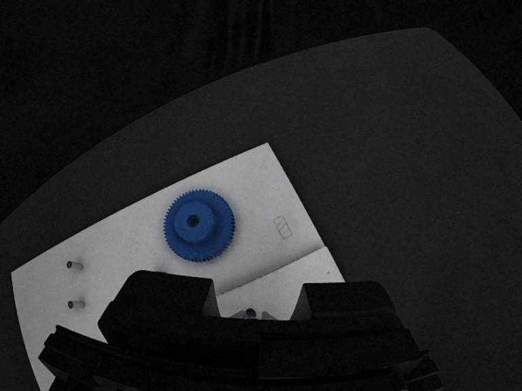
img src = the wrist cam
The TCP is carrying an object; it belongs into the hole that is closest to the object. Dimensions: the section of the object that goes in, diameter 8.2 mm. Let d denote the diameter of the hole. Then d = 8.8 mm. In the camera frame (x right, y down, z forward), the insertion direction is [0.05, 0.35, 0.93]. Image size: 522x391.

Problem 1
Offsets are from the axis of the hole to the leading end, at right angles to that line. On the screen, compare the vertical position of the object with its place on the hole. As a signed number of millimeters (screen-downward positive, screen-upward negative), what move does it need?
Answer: -5 mm
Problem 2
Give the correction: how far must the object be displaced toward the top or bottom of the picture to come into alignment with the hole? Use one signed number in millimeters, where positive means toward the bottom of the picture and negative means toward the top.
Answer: -5 mm
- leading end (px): (251, 320)
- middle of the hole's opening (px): (249, 314)
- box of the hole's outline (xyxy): [243, 308, 255, 320]
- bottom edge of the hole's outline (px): (249, 320)
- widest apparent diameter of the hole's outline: 12 px
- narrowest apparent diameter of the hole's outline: 11 px
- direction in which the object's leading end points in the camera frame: [-0.06, 0.36, 0.93]
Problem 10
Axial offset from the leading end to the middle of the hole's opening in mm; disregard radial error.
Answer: Hard to tell when looking along the axis: roughly 0 to 5 mm. A side view would help.
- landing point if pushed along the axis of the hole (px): (251, 320)
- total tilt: 7 degrees
